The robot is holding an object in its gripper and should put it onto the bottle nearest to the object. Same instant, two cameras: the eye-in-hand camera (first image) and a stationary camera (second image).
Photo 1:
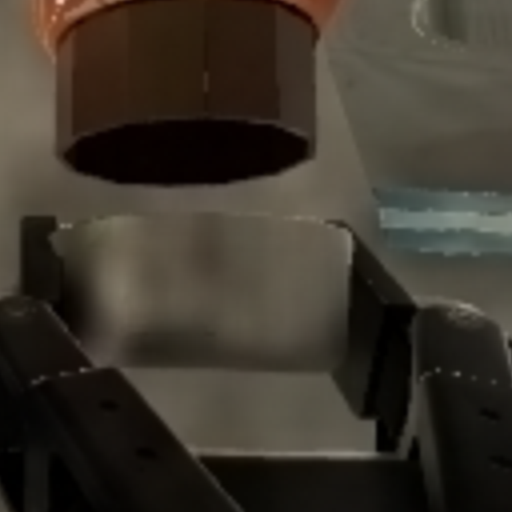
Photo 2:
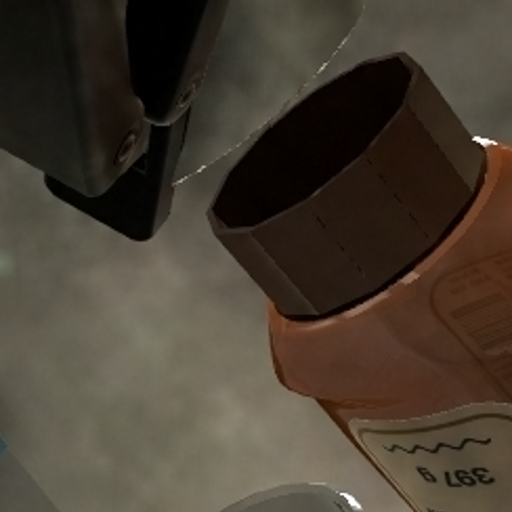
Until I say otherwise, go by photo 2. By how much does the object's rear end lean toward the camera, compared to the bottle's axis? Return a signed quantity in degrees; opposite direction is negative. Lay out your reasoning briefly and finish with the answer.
If it were straight, the object would be seen about 75° from end-on
It's seen about 76° from end-on
Its rear end leans 76 - 75 = 1° away from the camera, so its leading end points toward the camera
Answer: -1
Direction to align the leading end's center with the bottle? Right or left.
Right
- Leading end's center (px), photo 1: (194, 239)
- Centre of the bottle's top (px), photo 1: (181, 157)
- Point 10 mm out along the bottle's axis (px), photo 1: (182, 210)
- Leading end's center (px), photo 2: (243, 88)
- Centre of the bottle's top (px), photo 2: (309, 140)
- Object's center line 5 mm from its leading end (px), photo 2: (225, 65)
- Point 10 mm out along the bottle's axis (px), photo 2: (275, 97)
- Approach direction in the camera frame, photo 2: [0.60, 0.65, 0.46]
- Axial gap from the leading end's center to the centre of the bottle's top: 15.1 mm
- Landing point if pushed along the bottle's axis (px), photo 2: (295, 152)
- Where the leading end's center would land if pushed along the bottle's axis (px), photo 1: (193, 160)
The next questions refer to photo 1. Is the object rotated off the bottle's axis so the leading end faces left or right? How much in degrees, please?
Right, 1°
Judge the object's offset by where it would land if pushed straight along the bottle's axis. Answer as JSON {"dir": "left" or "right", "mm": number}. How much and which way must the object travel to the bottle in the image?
{"dir": "left", "mm": 2.2}
